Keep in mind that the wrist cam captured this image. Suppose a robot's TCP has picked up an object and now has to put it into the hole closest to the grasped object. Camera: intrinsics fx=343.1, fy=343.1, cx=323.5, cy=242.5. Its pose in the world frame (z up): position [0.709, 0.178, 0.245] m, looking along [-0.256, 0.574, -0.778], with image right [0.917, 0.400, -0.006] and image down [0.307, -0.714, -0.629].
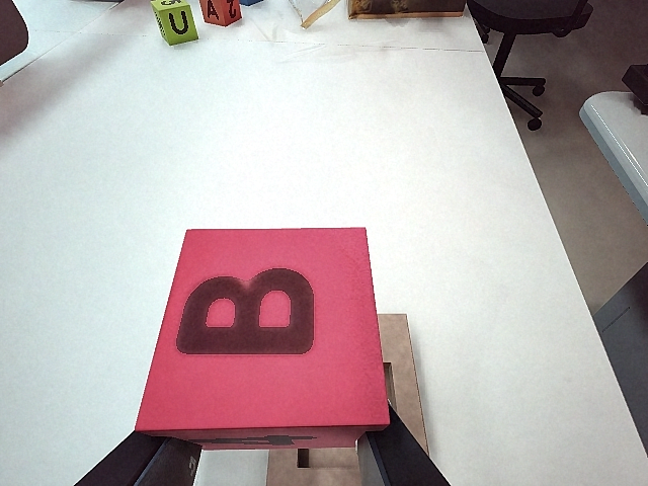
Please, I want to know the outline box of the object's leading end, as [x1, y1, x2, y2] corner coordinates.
[203, 302, 363, 451]
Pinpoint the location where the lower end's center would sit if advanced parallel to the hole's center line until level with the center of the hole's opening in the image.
[301, 422]
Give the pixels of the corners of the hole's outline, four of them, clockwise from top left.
[301, 362], [391, 362], [404, 468], [296, 467]
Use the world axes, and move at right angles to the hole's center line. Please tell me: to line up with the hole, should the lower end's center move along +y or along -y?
+y
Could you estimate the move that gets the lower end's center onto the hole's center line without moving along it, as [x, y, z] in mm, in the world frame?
[21.8, 16.4, 0.0]
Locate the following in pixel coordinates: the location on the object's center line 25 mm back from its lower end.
[280, 344]
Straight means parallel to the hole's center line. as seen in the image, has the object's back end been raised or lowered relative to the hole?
it's been lowered.
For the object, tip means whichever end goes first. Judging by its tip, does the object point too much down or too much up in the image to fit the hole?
up
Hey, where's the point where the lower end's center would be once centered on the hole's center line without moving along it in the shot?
[360, 350]
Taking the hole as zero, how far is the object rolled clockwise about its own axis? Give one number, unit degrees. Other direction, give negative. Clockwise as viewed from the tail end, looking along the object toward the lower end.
-1
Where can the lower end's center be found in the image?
[287, 367]
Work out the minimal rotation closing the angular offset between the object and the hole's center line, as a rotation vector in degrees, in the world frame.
[-3, -2, 0]
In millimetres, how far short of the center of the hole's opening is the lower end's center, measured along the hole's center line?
Unclear when looking along the axis: about 73 to 96 mm. A side view would settle it.
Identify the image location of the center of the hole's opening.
[348, 410]
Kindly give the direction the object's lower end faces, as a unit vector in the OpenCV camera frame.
[-0.01, 0.58, 0.82]
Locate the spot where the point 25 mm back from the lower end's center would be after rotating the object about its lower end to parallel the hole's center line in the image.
[279, 339]
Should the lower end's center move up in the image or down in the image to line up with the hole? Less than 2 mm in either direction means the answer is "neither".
Up
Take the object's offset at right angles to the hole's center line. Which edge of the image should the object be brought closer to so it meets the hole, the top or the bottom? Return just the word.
top
